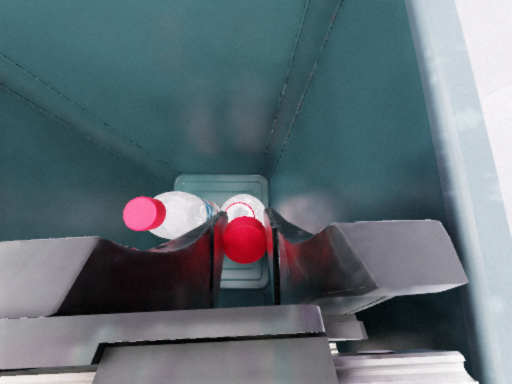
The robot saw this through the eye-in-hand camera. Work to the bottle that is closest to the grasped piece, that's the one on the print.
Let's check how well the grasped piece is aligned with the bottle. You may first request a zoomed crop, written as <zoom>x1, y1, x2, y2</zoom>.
<zoom>200, 190, 300, 290</zoom>
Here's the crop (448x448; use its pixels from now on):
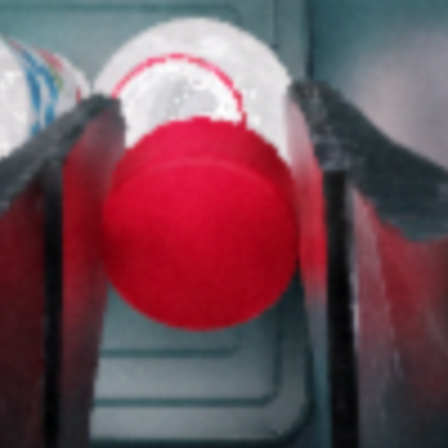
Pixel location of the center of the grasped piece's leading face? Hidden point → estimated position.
(203, 202)
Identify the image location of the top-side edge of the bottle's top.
(170, 64)
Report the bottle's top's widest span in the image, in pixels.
124 px
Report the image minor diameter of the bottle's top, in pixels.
120 px
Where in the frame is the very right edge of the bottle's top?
(230, 125)
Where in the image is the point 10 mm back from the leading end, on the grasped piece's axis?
(199, 236)
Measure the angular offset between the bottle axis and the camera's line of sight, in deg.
6°
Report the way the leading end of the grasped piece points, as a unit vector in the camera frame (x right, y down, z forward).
[0.00, -0.28, 0.96]
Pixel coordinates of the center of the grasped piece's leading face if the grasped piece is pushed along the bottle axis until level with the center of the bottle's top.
(211, 190)
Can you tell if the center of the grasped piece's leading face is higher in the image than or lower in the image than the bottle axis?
lower
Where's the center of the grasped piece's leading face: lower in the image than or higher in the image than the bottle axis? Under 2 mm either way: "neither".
lower
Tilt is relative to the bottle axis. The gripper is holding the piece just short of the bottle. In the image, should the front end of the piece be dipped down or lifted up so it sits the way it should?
down
